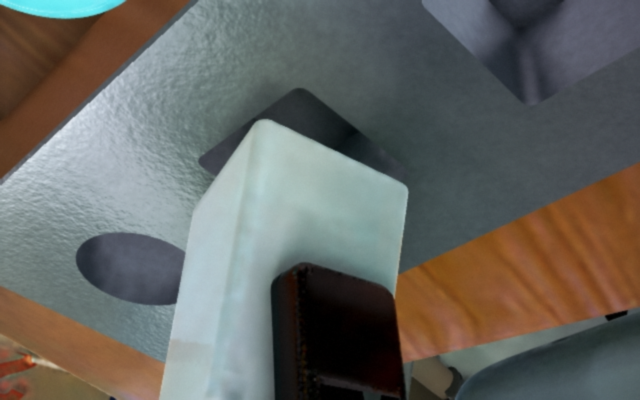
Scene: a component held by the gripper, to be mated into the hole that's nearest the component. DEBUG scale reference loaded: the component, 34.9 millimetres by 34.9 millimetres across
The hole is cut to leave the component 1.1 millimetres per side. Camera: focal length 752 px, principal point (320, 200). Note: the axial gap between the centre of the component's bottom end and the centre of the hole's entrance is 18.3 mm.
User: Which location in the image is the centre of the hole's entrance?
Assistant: (302, 167)

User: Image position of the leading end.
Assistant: (297, 198)

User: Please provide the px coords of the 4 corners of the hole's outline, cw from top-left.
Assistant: (193, 161), (299, 83), (413, 173), (304, 234)

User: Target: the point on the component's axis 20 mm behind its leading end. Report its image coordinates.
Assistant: (285, 274)

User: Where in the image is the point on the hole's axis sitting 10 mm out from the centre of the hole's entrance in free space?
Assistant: (298, 199)

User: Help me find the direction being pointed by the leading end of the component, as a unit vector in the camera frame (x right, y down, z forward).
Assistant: [0.10, -0.74, 0.66]

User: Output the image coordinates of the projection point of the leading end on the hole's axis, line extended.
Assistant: (295, 228)

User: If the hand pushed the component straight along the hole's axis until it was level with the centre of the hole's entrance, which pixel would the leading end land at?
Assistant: (305, 136)

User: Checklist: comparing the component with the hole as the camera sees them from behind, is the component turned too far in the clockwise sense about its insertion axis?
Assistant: No

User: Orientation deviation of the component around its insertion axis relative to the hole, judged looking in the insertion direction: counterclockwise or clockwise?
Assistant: counterclockwise

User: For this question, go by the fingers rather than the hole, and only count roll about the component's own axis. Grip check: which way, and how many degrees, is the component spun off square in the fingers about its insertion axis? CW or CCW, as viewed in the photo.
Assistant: CCW 8°

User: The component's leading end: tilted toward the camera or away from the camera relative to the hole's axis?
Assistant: away

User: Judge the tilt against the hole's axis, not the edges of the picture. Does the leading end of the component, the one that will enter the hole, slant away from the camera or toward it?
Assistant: away

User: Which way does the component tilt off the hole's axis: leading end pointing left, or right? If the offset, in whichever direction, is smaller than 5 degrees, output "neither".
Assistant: neither

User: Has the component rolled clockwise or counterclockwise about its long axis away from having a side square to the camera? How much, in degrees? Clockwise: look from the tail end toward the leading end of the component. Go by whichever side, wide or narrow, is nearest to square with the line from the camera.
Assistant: 22 degrees clockwise

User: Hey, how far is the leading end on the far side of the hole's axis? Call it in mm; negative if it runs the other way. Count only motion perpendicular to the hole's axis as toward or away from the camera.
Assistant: -10.5

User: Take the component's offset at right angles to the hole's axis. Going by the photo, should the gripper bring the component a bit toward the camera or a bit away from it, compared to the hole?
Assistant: A bit away from the camera, 10.5 mm.
